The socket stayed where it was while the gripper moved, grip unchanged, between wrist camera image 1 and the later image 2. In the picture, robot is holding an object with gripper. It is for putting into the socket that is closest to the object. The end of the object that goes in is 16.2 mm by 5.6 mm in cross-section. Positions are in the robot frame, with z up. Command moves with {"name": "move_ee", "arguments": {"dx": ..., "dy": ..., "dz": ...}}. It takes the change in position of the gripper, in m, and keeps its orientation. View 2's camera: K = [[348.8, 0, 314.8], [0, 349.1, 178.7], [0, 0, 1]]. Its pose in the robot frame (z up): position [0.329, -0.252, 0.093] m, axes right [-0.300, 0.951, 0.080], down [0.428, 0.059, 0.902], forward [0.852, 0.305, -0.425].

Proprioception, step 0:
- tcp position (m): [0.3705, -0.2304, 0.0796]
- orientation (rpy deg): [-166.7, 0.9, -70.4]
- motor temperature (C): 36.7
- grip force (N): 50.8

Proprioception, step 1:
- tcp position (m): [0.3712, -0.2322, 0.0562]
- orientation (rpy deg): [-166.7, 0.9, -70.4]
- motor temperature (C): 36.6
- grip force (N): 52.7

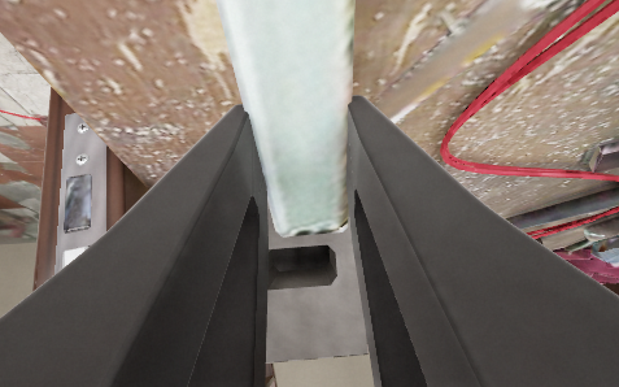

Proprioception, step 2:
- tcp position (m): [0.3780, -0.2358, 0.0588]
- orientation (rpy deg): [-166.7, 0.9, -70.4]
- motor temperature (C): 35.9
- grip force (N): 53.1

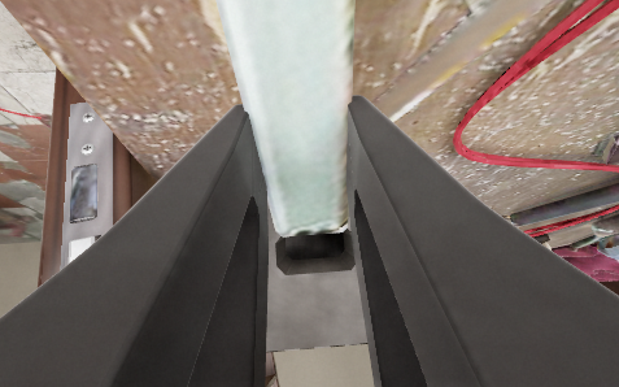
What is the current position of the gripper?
[0.3780, -0.2358, 0.0588]
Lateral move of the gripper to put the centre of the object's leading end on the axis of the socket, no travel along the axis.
{"name": "move_ee", "arguments": {"dx": 0.0020, "dy": 0.0014, "dz": 0.0070}}
